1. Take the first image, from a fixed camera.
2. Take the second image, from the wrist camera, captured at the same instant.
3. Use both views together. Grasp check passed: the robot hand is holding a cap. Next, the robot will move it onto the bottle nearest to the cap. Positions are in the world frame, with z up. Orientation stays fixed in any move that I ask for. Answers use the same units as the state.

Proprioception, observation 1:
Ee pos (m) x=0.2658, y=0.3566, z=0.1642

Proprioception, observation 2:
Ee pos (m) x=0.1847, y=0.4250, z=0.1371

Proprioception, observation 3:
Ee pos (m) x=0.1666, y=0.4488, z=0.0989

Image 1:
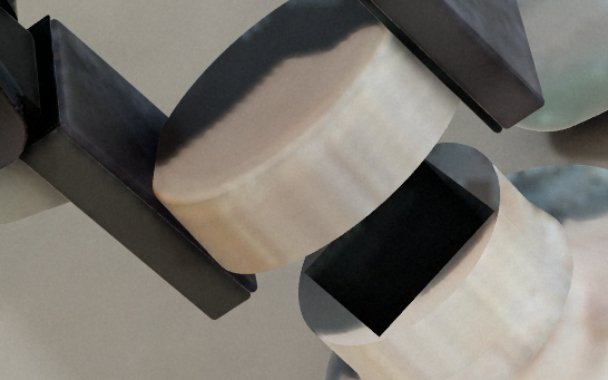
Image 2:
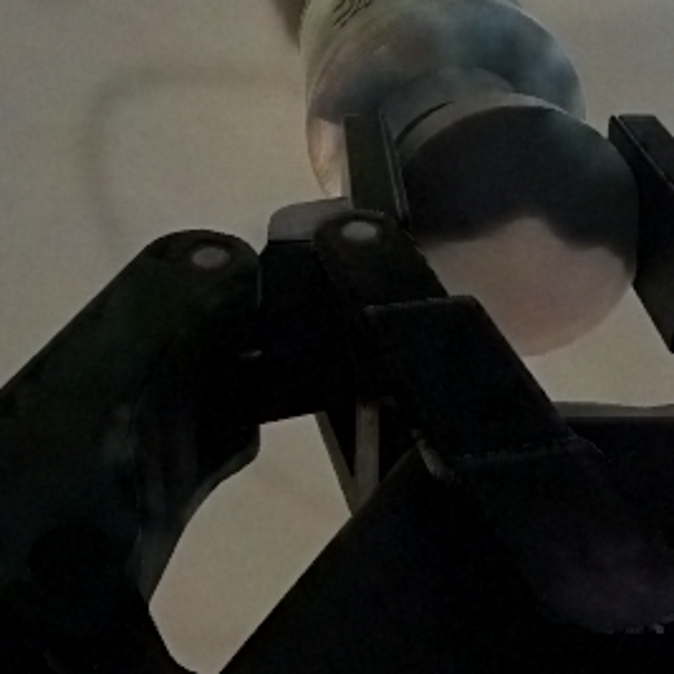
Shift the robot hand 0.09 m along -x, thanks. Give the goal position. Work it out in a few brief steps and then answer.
Now at x=0.1666, y=0.4488, z=0.0989
Move by x=-0.0900, y=0.0000, z=0.0000
x: 0.1666 - 0.0900 = 0.0766
y: 0.4488 + 0.0000 = 0.4488
z: 0.0989 + 0.0000 = 0.0989
Answer: x=0.0766, y=0.4488, z=0.0989
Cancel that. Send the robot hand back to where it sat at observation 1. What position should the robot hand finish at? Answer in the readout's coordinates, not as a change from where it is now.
x=0.2658, y=0.3566, z=0.1642
